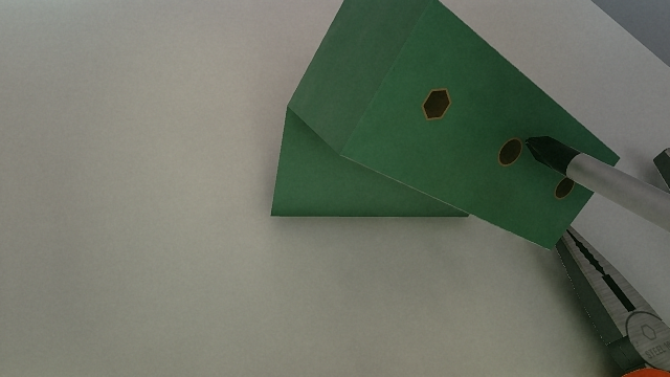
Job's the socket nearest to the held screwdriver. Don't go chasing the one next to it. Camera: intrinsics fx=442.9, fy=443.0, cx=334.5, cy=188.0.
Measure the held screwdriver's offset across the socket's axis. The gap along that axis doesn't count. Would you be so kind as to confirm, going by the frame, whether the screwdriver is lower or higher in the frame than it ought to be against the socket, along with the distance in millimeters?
Higher, 4.3 mm
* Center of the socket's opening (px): (510, 152)
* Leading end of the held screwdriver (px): (528, 141)
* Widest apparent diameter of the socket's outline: 28 px
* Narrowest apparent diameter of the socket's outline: 17 px
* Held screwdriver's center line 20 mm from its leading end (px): (598, 177)
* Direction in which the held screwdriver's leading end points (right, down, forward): [-0.40, -0.47, 0.79]
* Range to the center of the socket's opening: 12.2 cm
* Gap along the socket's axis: 3.0 mm
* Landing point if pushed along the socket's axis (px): (519, 136)
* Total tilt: 1°
